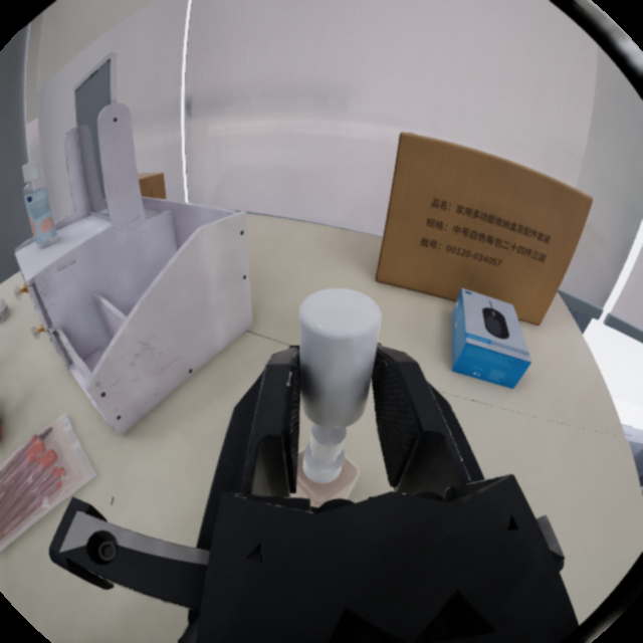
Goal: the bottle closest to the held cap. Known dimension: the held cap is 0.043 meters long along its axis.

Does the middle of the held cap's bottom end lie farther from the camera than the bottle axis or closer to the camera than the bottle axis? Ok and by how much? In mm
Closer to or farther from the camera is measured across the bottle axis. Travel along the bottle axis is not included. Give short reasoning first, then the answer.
Lower end at (333, 402), bottle at (329, 429)
Gap along the axis ≈ 16.4 mm
Pushed straight on, it lands at (329, 425)
Its miss has a component of 4.2 px farther from the camera
Scale that way ≈ 2.02 px/mm
Offset = 4.2 / 2.02 = 2.1 mm
=> farther, 2.1 mm

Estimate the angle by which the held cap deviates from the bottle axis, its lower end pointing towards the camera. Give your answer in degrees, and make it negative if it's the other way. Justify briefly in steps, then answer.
If it were straight, the held cap would be seen about 37° from end-on
It's seen about 38° from end-on
Its tail end leans 38 - 37 = 1° farther from the camera, so its lower end points closer to the camera
=> +1

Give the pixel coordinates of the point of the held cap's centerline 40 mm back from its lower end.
(340, 314)

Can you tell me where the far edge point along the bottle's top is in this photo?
(332, 415)

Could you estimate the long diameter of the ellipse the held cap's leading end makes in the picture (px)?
64 px

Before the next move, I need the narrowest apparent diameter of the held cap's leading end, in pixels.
50 px

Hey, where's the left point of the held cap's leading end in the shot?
(302, 397)

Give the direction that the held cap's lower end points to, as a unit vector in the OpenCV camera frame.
[-0.02, 0.80, 0.59]

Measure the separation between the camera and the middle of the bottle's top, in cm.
12.1 cm

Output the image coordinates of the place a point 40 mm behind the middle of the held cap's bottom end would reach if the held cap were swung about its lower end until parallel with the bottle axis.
(348, 315)

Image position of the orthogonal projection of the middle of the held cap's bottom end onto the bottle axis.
(333, 406)

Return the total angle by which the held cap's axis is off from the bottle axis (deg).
4°
